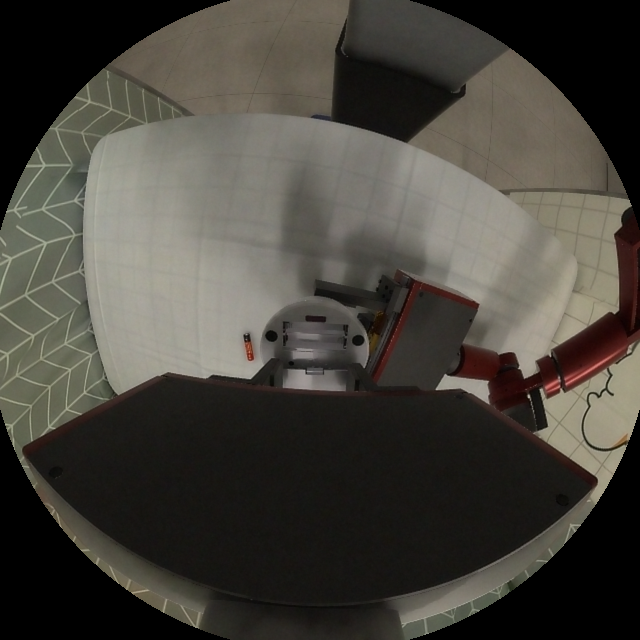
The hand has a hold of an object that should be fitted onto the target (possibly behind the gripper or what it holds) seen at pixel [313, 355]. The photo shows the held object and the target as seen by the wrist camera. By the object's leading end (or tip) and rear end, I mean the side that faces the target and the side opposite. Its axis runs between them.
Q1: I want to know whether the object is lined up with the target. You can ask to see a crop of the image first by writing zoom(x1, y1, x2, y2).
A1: zoom(230, 210, 450, 430)
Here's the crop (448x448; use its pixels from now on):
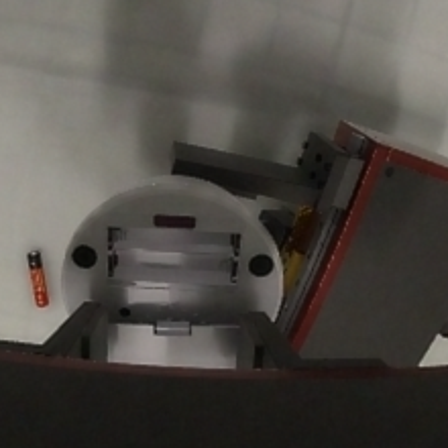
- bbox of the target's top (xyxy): [60, 189, 283, 378]
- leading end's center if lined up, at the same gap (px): [170, 303]
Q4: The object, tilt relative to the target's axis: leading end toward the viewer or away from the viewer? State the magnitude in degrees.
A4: Hard to tell from this view: somewhere between 1.0 degrees toward and 27.0 degrees away. I'd look again from closer, or from another side.
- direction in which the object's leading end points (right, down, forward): [0.02, -0.31, 0.95]
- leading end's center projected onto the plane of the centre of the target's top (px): [173, 316]
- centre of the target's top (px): [170, 296]
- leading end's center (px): [173, 323]
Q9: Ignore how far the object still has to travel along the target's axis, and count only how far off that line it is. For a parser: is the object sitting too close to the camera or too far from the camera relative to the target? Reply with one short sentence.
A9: It is too far from the camera.
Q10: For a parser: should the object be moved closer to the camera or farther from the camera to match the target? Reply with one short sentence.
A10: It should be moved closer to the camera.
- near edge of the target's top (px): [177, 188]
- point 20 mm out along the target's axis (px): [168, 327]
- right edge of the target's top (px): [282, 302]
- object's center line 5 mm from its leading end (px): [172, 329]
